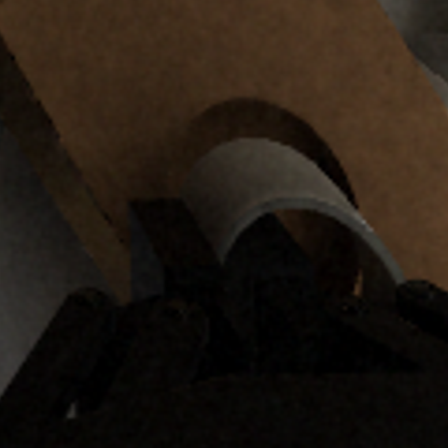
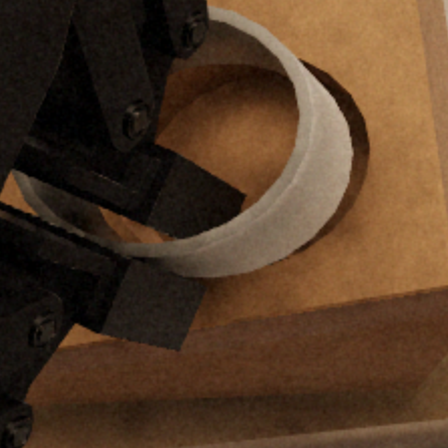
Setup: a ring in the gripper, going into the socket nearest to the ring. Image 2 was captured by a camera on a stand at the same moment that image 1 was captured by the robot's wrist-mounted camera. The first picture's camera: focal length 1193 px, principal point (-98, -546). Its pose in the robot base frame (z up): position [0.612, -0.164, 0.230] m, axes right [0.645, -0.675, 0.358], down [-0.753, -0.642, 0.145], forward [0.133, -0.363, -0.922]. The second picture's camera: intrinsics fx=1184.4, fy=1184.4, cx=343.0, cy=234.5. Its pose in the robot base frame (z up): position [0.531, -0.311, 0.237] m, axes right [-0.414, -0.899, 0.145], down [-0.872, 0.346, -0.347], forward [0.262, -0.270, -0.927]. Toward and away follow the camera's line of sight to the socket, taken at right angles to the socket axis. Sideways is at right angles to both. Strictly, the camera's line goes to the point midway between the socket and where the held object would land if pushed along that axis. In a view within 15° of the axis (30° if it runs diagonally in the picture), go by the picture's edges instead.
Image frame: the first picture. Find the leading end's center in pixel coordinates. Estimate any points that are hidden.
(270, 258)

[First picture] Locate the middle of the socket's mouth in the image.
(264, 217)

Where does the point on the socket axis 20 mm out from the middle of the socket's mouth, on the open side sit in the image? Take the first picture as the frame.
(311, 287)

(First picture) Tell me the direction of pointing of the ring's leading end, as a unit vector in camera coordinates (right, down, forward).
[-0.03, 0.13, 0.99]

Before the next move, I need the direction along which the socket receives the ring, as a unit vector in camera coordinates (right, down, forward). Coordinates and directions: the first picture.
[-0.02, 0.15, 0.99]

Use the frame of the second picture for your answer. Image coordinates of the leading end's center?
(213, 163)

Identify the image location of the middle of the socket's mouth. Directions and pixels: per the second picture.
(235, 159)

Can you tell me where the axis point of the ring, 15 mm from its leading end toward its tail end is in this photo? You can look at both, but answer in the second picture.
(165, 133)

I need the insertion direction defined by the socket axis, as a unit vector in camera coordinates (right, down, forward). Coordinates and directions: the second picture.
[0.27, 0.16, 0.95]

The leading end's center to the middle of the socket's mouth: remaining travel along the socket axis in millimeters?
8.9 mm

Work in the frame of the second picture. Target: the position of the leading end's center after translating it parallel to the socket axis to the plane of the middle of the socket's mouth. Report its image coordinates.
(239, 178)

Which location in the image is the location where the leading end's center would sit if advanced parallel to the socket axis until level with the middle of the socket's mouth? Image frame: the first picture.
(251, 229)

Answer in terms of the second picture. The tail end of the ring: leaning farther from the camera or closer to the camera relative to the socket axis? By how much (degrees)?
Closer, 1°

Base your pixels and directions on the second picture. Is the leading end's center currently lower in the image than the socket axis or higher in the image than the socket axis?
Lower

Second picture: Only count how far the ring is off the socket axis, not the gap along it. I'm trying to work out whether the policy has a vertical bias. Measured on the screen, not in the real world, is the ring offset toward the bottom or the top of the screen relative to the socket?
Bottom

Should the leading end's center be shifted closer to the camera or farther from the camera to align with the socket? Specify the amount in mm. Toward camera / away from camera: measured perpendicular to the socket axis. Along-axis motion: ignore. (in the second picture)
Farther, 1.9 mm

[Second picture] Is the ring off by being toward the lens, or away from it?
Toward the lens, 1.9 mm.
